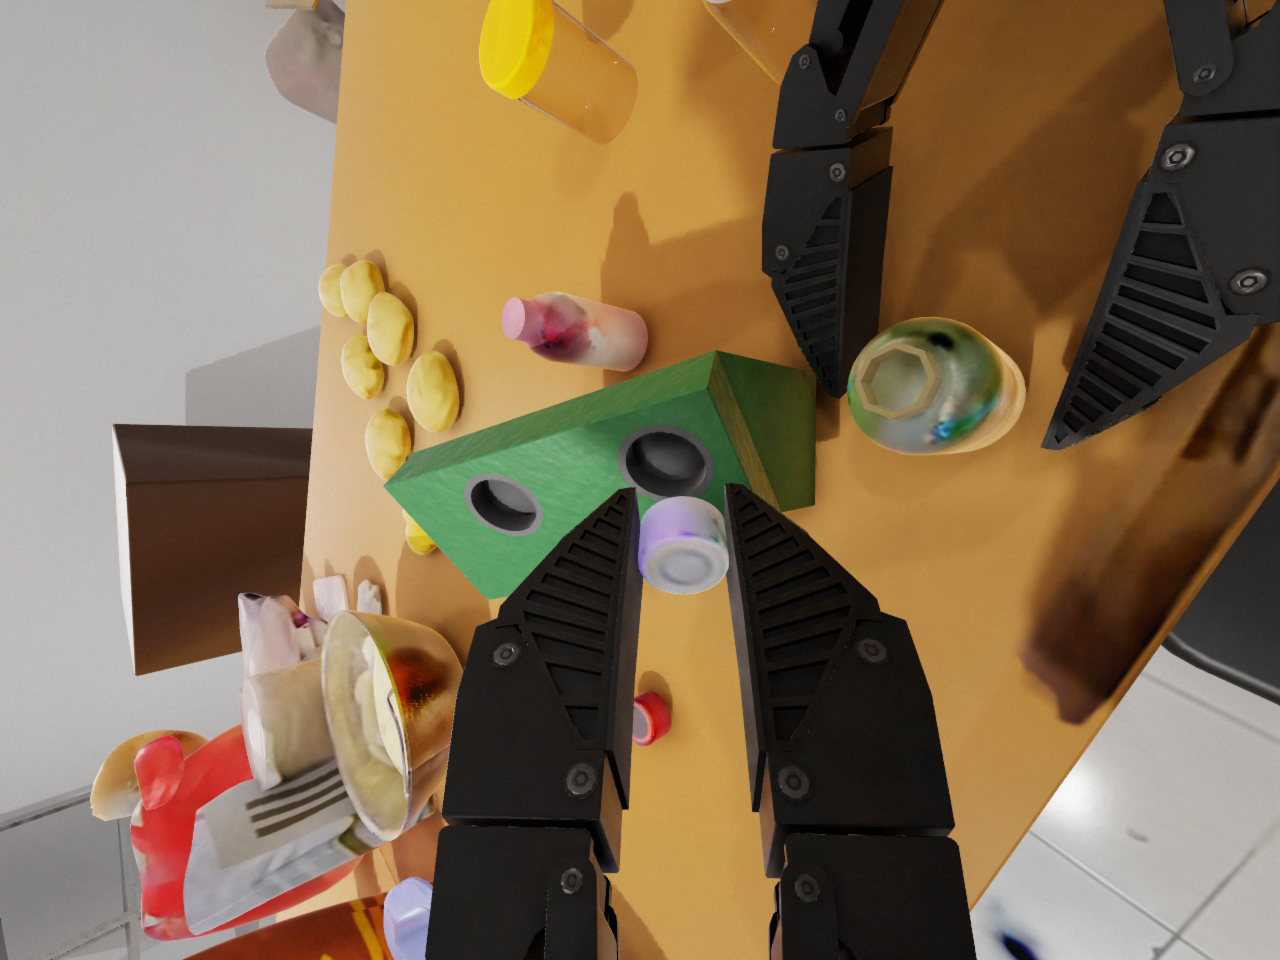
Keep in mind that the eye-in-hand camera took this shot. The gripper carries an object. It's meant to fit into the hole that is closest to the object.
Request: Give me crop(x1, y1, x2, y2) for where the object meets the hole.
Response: crop(610, 370, 820, 580)
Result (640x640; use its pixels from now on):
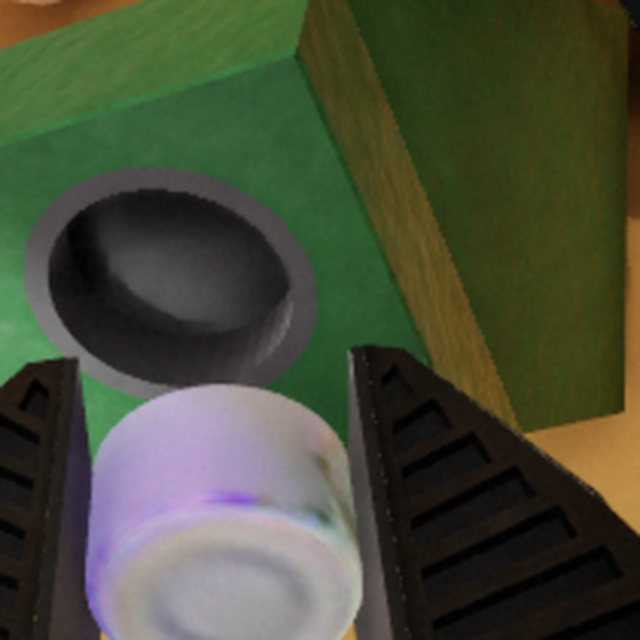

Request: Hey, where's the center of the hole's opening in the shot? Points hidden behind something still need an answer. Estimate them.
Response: (167, 292)

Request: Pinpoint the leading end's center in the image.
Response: (220, 474)

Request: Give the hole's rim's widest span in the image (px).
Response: 248

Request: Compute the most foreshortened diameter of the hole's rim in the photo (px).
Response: 191

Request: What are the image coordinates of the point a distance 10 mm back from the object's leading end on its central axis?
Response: (222, 555)

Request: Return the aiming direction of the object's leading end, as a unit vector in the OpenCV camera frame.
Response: [0.05, -0.62, 0.78]

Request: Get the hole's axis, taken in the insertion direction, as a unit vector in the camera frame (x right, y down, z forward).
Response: [0.21, -0.63, 0.75]

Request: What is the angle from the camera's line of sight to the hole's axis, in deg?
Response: 39

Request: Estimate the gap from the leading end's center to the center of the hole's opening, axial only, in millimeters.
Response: 25.7

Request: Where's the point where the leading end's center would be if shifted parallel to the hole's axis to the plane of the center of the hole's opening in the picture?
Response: (258, 299)

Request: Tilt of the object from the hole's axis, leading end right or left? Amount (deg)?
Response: 9° left

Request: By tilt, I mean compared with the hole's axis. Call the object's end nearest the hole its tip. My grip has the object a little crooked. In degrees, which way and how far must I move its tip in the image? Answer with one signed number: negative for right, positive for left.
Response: -9°

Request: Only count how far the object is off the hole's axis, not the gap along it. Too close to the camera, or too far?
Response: Too close.

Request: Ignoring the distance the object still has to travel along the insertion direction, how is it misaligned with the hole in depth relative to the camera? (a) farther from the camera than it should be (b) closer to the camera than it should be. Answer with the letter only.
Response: b

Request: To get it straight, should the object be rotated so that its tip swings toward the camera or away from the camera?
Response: Toward the camera

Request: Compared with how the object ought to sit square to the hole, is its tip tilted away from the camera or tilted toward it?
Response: Away from the camera

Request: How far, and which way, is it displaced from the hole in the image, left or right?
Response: 9.2 mm right

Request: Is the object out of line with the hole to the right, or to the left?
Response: right

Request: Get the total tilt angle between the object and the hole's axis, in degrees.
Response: 10
